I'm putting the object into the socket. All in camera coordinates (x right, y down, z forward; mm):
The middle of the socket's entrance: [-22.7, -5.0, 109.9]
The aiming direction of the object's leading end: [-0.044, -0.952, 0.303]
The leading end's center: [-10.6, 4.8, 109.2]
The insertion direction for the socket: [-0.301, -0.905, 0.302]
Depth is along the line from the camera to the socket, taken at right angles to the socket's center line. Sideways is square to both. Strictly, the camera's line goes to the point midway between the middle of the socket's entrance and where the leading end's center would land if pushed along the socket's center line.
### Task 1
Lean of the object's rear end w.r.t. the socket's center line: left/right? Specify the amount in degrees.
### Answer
Left, 15°
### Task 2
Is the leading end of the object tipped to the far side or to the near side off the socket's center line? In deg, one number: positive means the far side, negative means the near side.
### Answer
-2
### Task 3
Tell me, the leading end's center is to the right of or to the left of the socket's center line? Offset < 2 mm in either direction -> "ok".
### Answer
Right
